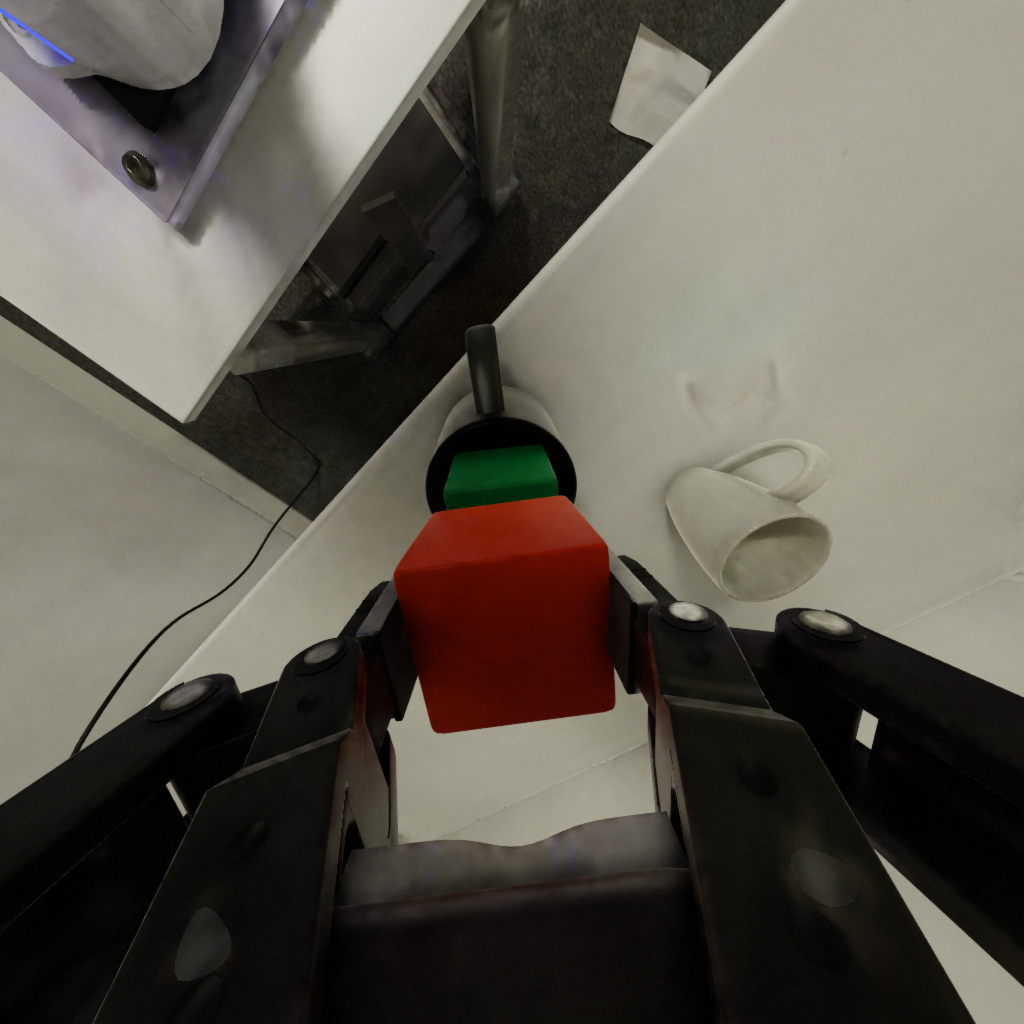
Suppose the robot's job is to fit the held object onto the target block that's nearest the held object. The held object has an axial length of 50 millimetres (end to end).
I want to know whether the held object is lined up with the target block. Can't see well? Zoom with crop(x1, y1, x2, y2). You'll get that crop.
crop(320, 450, 690, 820)
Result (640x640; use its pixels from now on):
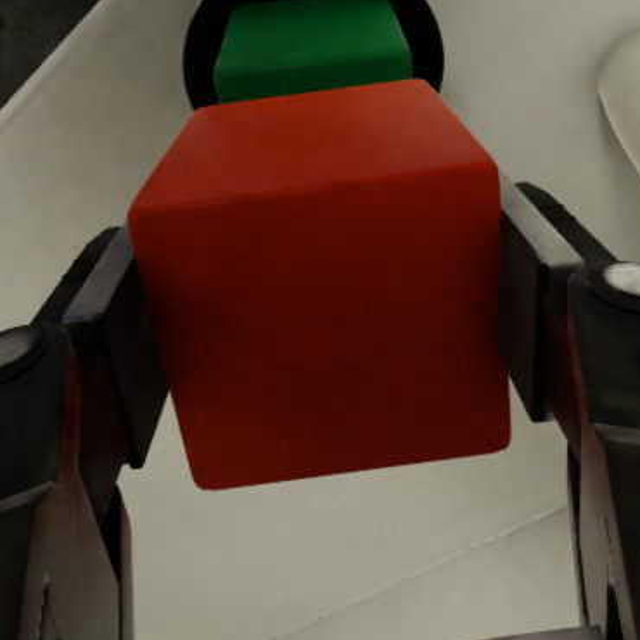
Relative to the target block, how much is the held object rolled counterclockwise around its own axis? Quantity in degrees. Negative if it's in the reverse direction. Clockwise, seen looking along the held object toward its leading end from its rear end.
1
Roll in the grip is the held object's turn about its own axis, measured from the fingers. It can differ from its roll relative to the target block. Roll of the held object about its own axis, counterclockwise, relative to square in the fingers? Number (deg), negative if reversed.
1
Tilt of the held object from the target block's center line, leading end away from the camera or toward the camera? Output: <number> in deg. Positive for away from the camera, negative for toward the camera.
14
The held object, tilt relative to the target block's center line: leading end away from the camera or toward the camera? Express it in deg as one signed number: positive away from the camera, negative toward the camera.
14
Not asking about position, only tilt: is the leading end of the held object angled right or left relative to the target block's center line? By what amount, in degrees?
0°
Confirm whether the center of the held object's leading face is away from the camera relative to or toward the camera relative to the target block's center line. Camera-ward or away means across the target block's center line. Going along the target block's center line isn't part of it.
Toward
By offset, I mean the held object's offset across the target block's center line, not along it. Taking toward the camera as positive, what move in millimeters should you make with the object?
-3.2 mm
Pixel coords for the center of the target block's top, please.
(322,145)
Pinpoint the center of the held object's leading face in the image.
(324,194)
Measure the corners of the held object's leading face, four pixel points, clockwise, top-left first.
(195,106), (424,75), (440,272), (235,300)
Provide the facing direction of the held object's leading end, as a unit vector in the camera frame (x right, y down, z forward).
[-0.04, -0.28, 0.96]
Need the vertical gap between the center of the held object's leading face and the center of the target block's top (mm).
24.6 mm
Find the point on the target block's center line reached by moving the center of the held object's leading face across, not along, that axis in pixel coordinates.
(326,205)
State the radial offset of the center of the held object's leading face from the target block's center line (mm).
3.2 mm
